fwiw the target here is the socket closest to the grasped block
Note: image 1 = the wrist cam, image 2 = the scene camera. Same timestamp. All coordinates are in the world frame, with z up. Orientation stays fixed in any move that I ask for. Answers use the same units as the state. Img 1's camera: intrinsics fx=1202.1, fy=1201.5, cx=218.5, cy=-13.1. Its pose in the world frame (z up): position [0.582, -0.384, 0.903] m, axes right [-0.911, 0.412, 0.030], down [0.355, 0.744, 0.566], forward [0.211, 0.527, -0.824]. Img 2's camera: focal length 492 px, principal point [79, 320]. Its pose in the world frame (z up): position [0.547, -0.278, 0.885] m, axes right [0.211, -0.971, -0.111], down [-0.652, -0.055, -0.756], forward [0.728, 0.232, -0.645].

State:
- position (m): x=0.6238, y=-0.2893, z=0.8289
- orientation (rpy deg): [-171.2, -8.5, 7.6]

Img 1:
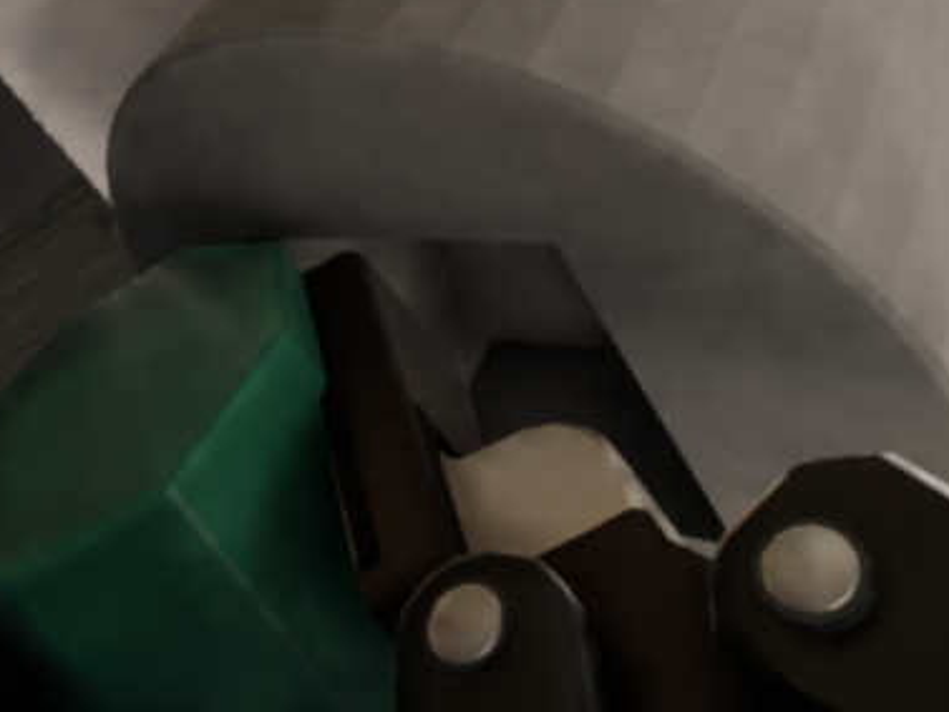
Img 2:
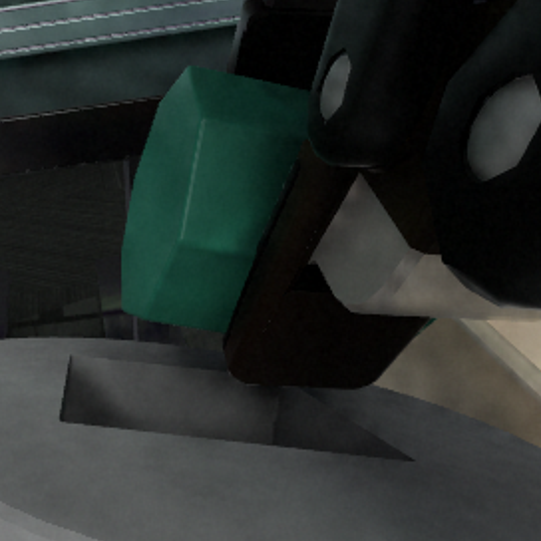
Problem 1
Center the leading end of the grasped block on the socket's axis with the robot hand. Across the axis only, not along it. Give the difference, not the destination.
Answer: x=-0.0070, y=0.0064, z=0.0055
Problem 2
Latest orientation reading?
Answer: [-171.2, -8.5, 7.6]
